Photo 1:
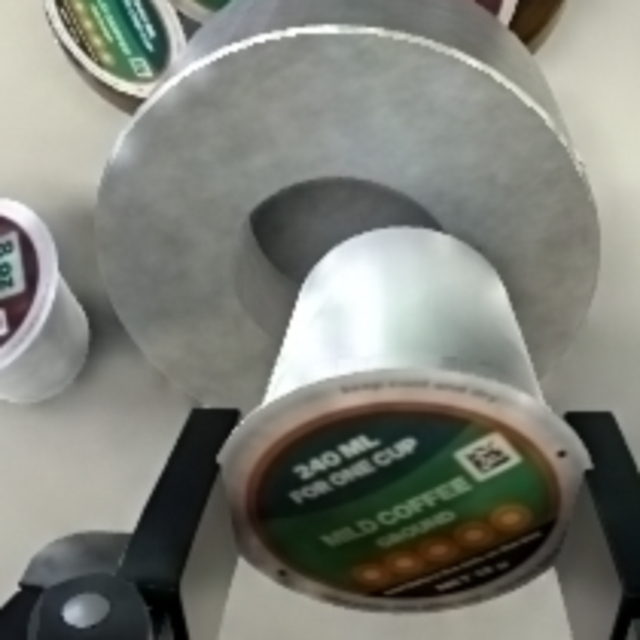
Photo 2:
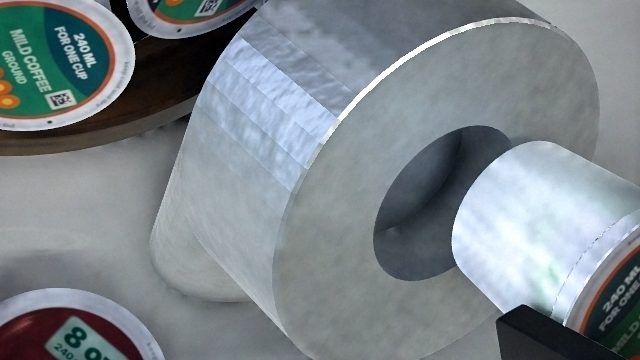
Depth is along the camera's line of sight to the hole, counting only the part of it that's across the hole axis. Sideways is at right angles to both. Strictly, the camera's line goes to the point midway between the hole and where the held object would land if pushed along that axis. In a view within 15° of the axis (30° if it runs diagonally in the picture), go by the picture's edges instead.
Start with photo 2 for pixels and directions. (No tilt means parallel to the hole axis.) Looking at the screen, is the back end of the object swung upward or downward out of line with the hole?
upward

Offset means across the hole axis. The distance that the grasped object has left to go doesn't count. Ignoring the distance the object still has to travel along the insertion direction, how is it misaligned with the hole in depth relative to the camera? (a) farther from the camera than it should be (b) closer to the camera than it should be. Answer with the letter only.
a

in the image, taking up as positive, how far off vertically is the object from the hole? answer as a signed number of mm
+8 mm

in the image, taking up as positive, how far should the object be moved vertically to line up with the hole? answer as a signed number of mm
-8 mm

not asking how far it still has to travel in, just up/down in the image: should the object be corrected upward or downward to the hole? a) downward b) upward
a
